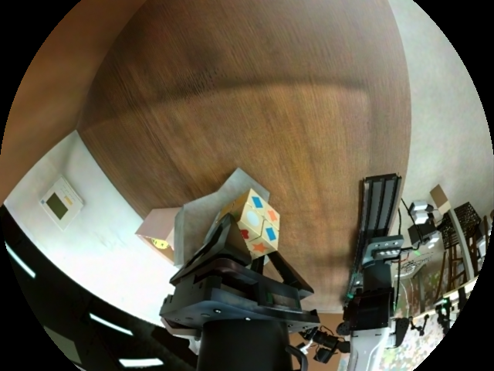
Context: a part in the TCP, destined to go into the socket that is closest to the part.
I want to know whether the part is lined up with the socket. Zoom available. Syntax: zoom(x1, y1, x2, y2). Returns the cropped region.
zoom(160, 150, 290, 280)
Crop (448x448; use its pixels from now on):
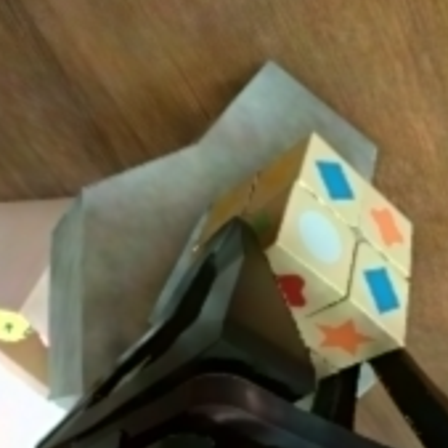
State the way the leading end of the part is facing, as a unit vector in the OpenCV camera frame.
[-0.69, 0.52, 0.51]
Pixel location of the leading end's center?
(246, 294)
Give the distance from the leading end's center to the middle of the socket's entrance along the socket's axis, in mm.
8
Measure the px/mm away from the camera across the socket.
2.4
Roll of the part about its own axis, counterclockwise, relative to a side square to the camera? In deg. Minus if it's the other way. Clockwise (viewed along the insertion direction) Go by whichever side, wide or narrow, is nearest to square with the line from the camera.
33
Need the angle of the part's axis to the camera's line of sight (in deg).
46
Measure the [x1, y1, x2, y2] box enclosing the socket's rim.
[146, 199, 318, 397]
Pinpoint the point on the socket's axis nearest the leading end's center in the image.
(253, 292)
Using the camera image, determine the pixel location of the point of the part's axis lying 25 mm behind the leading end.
(298, 266)
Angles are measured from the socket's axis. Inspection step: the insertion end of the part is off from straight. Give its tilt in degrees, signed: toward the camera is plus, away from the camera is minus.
12°
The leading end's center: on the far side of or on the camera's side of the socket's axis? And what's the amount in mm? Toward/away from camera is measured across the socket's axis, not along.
3 mm to the camera's side
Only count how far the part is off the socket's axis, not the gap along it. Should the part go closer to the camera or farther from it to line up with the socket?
Farther
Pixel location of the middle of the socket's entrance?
(241, 297)
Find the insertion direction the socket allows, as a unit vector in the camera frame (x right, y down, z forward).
[-0.57, 0.46, 0.68]
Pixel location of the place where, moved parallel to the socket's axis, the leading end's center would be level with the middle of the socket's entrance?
(234, 300)
